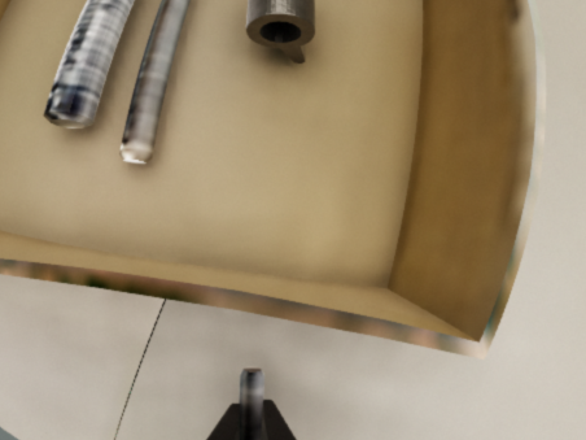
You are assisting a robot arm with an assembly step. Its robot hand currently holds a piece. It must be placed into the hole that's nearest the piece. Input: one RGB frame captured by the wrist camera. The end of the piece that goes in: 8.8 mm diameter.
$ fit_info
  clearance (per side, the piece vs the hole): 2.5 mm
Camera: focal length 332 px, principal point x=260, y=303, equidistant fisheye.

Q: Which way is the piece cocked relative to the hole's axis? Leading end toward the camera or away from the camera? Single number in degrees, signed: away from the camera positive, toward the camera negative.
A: 4
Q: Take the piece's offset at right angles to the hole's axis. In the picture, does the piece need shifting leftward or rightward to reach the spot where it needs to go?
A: It needs shifting rightward.
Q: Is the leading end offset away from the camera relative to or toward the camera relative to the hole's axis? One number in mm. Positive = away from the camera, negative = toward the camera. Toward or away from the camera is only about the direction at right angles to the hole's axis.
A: -0.3
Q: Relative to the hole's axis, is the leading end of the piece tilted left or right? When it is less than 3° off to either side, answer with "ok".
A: ok
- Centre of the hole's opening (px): x=280, y=32
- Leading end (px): x=252, y=369
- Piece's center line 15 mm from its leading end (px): x=251, y=409
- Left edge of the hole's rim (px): x=259, y=31
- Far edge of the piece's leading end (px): x=252, y=365
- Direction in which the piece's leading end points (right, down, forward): [0.04, -0.99, -0.15]
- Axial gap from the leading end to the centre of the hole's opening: 114.6 mm
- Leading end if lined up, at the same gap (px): x=266, y=369
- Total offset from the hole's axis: 4.9 mm
